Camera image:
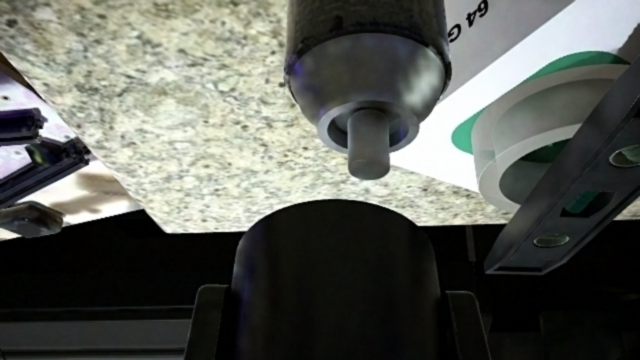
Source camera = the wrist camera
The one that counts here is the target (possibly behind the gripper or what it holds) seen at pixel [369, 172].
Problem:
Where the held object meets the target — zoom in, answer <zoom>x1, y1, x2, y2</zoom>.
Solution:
<zoom>140, 10, 490, 360</zoom>
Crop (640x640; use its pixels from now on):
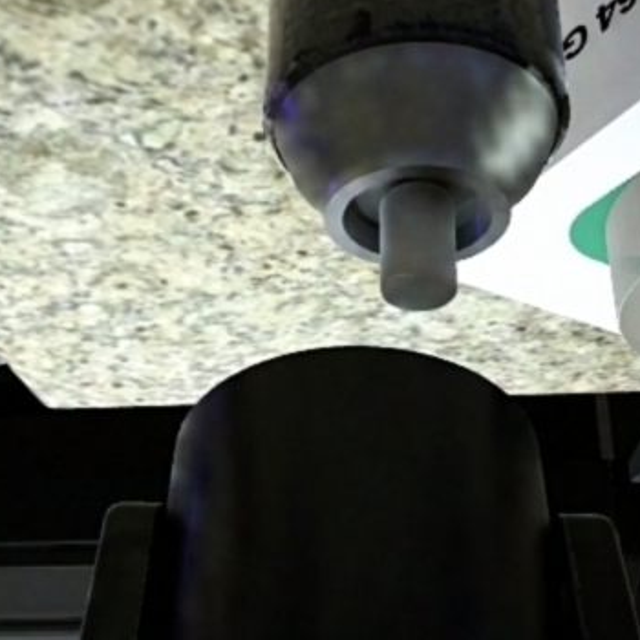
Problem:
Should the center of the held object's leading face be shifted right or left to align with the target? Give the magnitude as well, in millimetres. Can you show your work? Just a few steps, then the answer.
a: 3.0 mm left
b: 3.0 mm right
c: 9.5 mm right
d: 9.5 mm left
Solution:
Leading end at (356, 465), target at (418, 296)
Gap along the axis ≈ 27.5 mm
Pushed straight on, it lands at (357, 296)
Its miss has a component of 61.6 px left
Scale that way ≈ 6.49 px/mm
Offset = 61.6 / 6.49 = 9.5 mm
Answer: c
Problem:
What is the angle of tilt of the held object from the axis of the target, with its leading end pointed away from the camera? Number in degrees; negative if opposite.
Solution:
16
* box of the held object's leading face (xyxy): [176, 343, 538, 562]
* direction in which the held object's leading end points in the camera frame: [0.02, -0.71, 0.70]
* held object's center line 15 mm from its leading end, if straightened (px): (355, 571)
